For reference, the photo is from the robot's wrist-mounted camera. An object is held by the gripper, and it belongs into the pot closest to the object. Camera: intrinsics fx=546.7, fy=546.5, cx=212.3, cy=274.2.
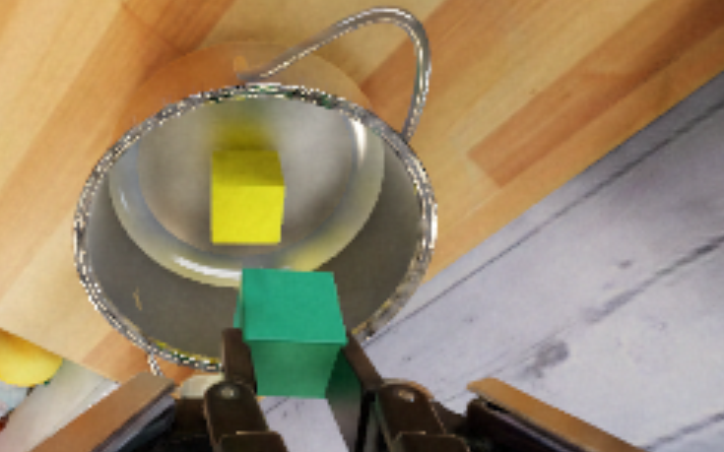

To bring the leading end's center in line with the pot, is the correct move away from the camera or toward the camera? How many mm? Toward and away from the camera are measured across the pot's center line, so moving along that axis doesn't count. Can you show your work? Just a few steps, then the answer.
Leading end at (280, 299), pot at (252, 259)
Gap along the axis ≈ 21.5 mm
Pushed straight in, it lands at (274, 259)
Its miss has a component of 2.6 px away from the camera
Scale that way ≈ 2.12 px/mm
Offset = 2.6 / 2.12 = 1.2 mm
Final answer: toward, 1.2 mm

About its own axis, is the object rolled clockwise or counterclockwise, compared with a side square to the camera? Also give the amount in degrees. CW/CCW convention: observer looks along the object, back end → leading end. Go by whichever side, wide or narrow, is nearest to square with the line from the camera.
clockwise, 13 degrees

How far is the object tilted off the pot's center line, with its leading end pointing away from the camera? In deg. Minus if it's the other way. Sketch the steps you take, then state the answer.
Leading end at (280, 299)
20 mm back along its center line: (285, 346)
If it were straight, that would be at (286, 343)
The difference has a component of 3.3 px away from the camera
At about 2.17 px/mm, that's 3.3 / 2.17 = 1.5 mm
Its back end leans asin(1.5 / 20) = 4° that way, so its leading end points toward the camera
Final answer: -4

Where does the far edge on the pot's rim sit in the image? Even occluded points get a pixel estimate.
(268, 366)
